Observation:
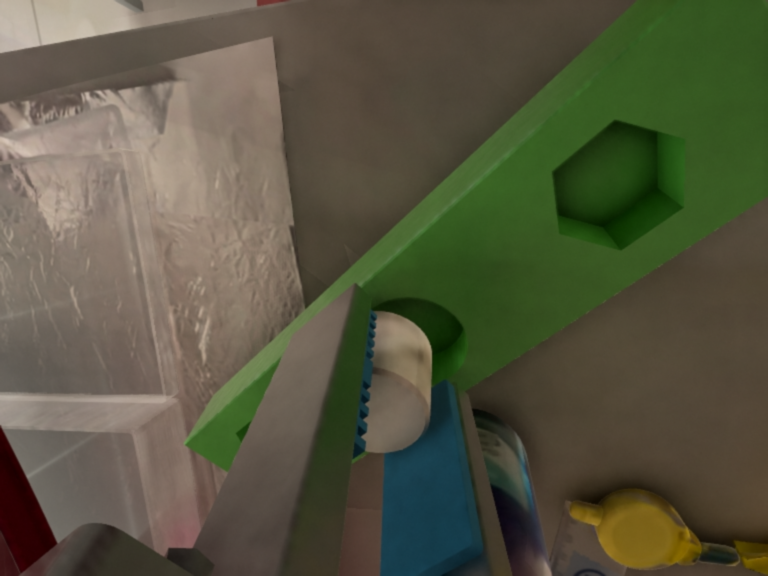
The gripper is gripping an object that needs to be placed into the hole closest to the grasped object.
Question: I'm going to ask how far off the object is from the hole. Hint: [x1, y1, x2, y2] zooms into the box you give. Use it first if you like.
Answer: [240, 190, 490, 440]
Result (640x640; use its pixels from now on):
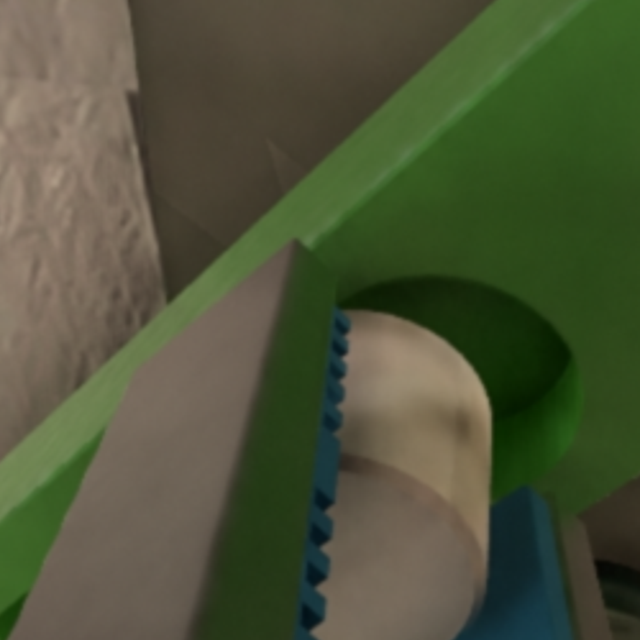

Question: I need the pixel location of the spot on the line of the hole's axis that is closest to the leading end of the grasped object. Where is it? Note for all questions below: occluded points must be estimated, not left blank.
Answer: x=438, y=415

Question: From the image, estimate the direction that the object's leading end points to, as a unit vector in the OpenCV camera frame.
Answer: [0.11, -0.50, 0.86]

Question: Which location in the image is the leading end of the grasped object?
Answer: x=365, y=416

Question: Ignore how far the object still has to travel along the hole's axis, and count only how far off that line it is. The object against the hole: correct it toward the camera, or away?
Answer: toward the camera

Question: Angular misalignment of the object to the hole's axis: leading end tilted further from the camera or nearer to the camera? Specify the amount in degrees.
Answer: 0°

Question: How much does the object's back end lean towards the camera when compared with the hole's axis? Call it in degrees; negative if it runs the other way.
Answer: 0

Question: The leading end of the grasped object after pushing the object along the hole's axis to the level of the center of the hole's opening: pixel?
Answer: x=369, y=397

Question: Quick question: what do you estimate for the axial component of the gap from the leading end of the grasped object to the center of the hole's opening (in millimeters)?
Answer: 3.4 mm

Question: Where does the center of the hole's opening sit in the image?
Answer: x=440, y=395

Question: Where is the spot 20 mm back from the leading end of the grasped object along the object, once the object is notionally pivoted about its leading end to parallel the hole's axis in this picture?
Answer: x=341, y=552
